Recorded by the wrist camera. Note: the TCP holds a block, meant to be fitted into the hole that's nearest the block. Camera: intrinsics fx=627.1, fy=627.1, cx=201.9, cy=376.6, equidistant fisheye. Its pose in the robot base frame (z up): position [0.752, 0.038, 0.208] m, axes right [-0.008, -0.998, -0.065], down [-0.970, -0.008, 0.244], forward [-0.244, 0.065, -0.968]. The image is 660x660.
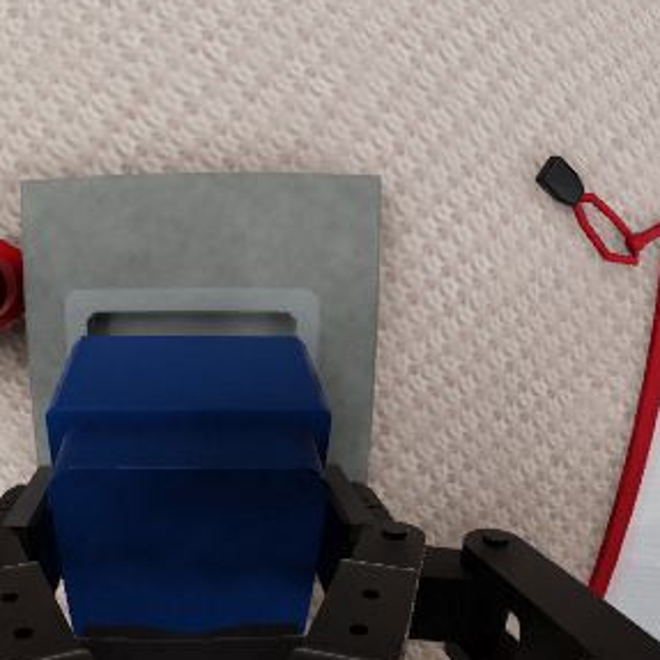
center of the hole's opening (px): [191, 416]
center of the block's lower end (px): [189, 436]
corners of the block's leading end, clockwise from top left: [73, 334], [305, 335], [287, 520], [92, 520]
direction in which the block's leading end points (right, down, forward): [-0.01, -0.46, 0.89]
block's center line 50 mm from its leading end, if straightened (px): [168, 520]
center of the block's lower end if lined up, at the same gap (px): [186, 434]
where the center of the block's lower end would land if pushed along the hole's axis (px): [194, 418]

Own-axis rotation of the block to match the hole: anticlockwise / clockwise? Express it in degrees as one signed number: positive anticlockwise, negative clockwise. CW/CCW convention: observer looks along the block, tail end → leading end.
1

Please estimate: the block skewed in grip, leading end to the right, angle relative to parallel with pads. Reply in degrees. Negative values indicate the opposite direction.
1

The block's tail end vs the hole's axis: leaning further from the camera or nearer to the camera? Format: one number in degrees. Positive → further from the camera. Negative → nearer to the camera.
12

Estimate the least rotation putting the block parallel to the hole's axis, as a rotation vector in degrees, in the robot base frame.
[-4, 13, 0]

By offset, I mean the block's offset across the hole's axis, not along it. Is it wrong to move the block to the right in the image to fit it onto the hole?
Yes

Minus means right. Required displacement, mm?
1.0 mm

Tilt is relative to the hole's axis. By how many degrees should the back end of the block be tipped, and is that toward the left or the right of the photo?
7°, toward the left.

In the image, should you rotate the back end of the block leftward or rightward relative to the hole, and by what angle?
Leftward, 7°

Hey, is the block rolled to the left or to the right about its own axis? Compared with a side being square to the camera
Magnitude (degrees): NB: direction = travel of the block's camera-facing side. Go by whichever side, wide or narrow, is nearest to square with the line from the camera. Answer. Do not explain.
left, 1°

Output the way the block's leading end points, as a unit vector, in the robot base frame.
[0.23, 0.07, -0.97]

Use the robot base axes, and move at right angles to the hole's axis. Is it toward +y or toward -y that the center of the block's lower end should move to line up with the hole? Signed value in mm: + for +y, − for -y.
0.9
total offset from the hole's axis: 1.1 mm
